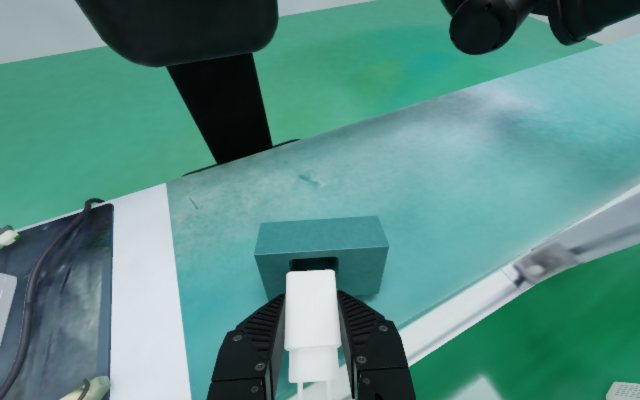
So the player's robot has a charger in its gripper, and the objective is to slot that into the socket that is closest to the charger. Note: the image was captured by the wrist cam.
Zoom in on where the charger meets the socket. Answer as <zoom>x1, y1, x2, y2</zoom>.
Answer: <zoom>230, 200, 430, 400</zoom>
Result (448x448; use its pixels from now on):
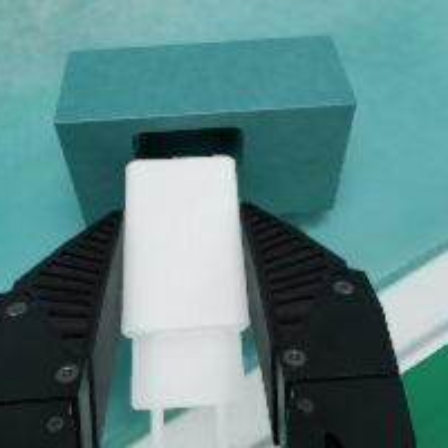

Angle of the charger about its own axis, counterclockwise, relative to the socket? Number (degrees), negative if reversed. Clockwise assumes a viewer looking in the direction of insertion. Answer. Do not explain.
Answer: -1

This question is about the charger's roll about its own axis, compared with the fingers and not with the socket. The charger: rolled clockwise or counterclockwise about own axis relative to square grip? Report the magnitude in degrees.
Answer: 0°

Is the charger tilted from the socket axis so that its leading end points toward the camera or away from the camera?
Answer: Toward
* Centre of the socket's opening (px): [189, 153]
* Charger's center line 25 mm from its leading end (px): [183, 240]
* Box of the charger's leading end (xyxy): [125, 153, 234, 180]
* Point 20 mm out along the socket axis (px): [191, 200]
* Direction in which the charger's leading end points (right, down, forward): [-0.06, -0.81, 0.58]
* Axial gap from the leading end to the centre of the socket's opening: 4.3 mm
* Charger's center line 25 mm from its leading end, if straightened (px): [182, 231]
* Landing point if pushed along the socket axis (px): [180, 158]
